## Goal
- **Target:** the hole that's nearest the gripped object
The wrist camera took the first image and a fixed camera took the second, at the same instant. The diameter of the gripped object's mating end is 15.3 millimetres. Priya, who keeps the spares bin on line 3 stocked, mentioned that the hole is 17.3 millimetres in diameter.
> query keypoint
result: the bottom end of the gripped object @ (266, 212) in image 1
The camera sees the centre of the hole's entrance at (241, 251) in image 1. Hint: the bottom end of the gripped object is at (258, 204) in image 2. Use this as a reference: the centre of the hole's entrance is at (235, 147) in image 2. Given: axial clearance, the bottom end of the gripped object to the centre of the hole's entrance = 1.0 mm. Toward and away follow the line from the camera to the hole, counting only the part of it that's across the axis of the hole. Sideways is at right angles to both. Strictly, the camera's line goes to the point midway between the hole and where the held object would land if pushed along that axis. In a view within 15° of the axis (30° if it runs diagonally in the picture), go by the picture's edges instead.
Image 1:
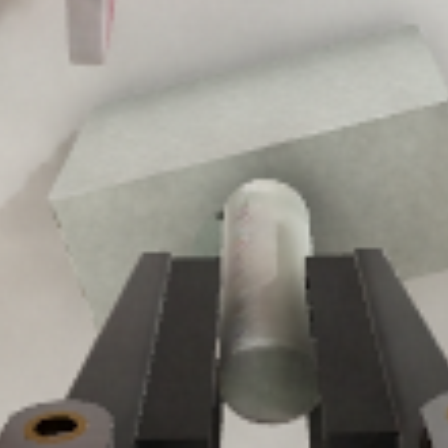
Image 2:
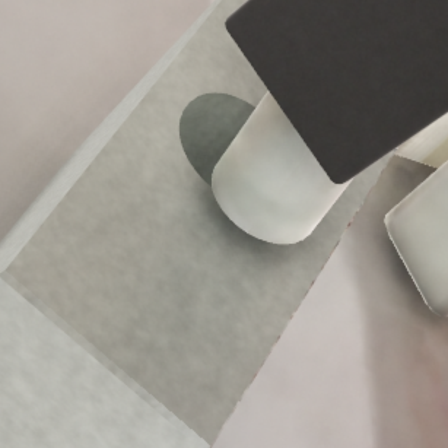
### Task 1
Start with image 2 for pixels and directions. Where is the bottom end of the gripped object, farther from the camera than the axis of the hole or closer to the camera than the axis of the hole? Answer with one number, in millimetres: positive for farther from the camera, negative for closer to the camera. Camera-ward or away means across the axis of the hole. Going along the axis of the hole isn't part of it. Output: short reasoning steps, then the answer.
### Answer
Image 2: leading end at (258, 204), hole at (235, 147)
Image 1: leading end at (266, 212), hole at (241, 251)
Let g be the gap along the axis, d the offset away from image 2's camera, and s the offset downward in image 2
s ≈ 7.4 mm
In image 2 it looks -3.1 mm out along the axis: 0.74 g + 0.67 d - 0.01 s = -3.1
In image 1 it looks 3.9 mm across the axis (right is positive): -0.98 d - 0.21 s = 3.9
Solving: g = 0.9 mm, d = -5.6 mm
Answer: -5.6
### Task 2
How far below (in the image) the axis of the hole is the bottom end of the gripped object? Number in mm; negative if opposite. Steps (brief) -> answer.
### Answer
Leading end at (258, 204), hole at (235, 147)
Gap along the axis ≈ 1.0 mm
Pushed straight in, it lands at (254, 208)
Its miss has a component of 57.0 px down in the image
Scale that way ≈ 7.67 px/mm
Offset = 57.0 / 7.67 = 7.4 mm
Answer: 7.4
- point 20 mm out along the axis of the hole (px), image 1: (237, 305)
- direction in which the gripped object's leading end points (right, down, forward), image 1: [-0.04, -0.45, 0.89]
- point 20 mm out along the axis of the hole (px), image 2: (319, 65)
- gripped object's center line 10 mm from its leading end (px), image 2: (293, 157)
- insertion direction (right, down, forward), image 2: [-0.53, 0.53, 0.67]
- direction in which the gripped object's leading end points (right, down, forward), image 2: [-0.44, 0.62, 0.65]
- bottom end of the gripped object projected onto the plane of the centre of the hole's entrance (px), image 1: (266, 209)
